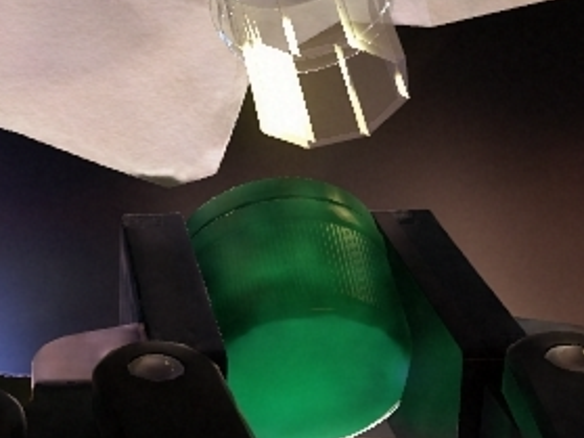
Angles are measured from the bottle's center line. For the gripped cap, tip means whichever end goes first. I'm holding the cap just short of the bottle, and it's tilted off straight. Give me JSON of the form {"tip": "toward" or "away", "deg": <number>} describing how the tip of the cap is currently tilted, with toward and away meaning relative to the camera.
{"tip": "away", "deg": 8.7}
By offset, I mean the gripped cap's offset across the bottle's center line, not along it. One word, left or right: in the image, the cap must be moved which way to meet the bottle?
right
